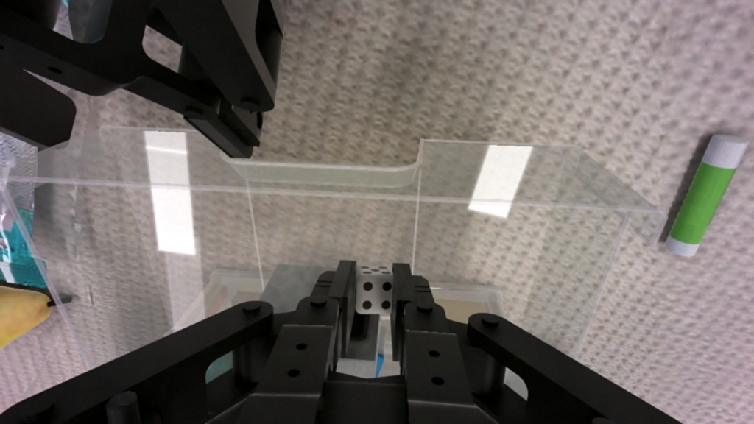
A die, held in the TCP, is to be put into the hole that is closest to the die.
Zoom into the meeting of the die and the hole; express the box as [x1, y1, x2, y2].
[230, 194, 460, 424]
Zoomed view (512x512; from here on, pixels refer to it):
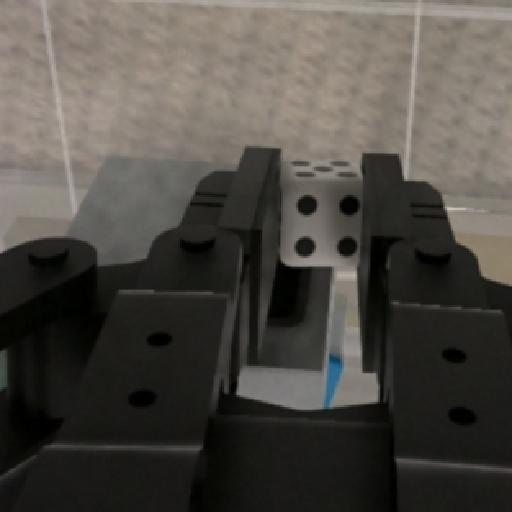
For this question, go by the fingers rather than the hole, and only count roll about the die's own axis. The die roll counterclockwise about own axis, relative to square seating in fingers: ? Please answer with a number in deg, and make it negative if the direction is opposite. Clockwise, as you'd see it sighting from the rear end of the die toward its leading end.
9
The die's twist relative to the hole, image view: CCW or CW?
CCW
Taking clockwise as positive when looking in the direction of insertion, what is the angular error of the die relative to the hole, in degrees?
-12°
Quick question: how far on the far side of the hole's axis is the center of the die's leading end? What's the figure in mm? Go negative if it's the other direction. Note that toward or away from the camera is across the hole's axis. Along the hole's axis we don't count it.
-1.1
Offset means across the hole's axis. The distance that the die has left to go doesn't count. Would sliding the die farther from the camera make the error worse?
No
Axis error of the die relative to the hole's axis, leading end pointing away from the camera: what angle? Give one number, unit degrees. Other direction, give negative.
-21
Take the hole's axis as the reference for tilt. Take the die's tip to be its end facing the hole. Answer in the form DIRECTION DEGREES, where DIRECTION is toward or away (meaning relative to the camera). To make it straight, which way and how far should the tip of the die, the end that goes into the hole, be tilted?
away 21
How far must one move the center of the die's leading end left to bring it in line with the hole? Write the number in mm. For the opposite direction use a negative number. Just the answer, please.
13.5
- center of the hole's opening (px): (245, 273)
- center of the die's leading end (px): (318, 253)
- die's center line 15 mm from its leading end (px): (323, 173)
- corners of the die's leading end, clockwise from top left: (273, 238), (352, 238), (368, 269), (280, 270)
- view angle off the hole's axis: 47 degrees
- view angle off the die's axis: 69 degrees
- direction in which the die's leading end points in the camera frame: [-0.05, 0.99, 0.12]
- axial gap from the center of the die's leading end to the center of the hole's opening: 5.7 mm
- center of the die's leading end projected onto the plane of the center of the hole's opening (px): (318, 276)
